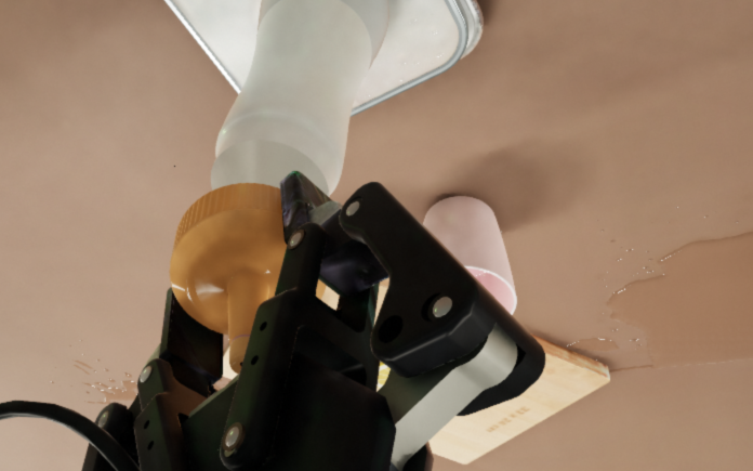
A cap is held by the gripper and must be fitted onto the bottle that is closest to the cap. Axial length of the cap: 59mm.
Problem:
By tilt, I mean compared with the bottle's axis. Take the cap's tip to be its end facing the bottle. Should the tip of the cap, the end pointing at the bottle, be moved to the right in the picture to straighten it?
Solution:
Yes
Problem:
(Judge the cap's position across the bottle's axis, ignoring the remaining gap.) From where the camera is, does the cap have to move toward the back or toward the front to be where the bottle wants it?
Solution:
front
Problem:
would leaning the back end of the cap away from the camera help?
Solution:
yes
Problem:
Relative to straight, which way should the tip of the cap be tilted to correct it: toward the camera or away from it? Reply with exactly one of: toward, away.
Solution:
toward
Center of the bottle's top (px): [276, 168]
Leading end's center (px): [250, 249]
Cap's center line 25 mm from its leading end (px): [248, 291]
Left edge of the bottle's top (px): [216, 148]
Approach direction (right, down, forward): [0.18, -0.74, 0.65]
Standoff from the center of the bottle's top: 45.4 mm
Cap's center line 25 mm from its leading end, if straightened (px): [233, 303]
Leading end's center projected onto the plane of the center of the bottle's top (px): [275, 170]
